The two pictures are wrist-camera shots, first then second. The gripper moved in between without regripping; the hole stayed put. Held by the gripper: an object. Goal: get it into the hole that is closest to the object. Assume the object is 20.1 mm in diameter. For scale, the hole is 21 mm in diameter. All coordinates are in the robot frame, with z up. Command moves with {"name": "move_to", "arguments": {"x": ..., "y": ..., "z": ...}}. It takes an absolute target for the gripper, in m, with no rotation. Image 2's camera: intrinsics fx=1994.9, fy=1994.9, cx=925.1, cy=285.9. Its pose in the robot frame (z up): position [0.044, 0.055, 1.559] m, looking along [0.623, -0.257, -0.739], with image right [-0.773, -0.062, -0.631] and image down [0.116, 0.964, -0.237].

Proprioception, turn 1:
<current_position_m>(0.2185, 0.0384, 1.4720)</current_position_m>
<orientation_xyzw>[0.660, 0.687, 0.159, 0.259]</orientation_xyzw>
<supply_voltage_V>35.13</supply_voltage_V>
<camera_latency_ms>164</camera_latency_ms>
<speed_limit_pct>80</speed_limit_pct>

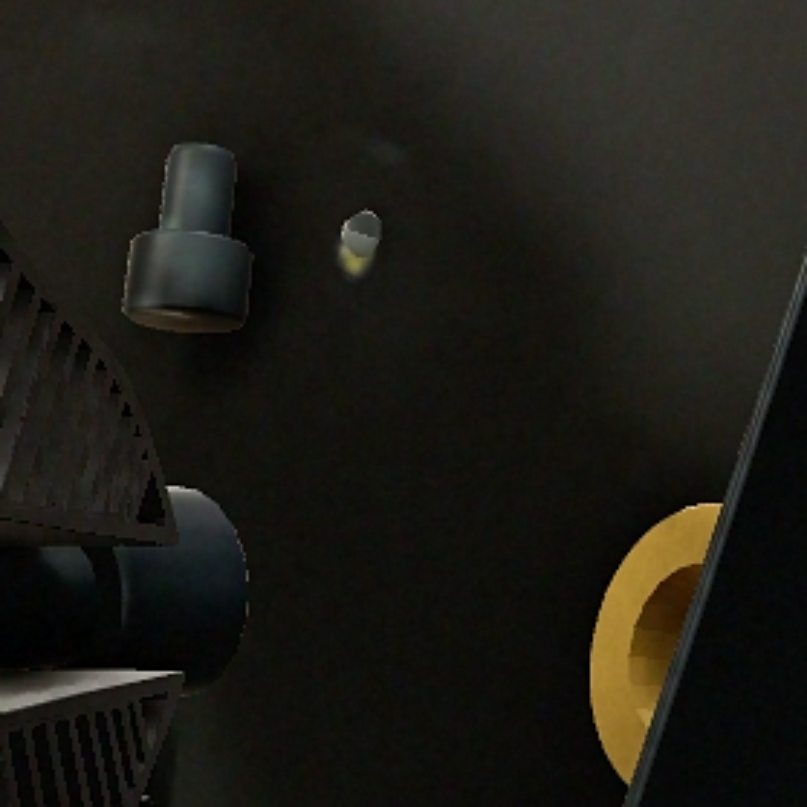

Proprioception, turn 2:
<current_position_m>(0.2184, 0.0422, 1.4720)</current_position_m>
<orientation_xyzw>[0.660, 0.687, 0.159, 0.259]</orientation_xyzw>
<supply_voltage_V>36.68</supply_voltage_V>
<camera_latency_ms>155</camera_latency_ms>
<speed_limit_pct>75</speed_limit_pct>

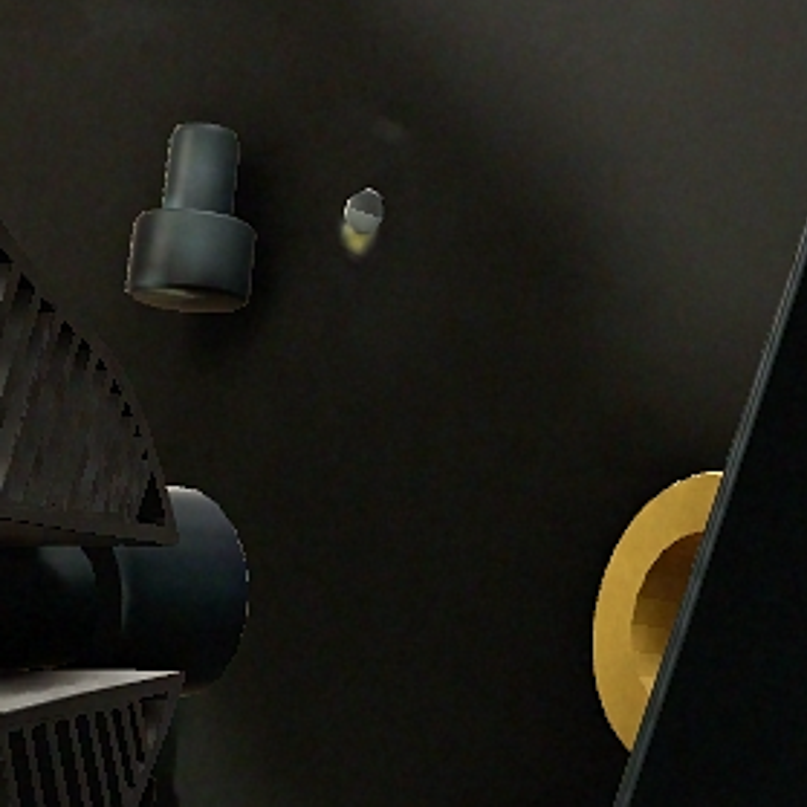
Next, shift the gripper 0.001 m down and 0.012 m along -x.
{"name": "move_to", "arguments": {"x": 0.2064, "y": 0.0422, "z": 1.4710}}
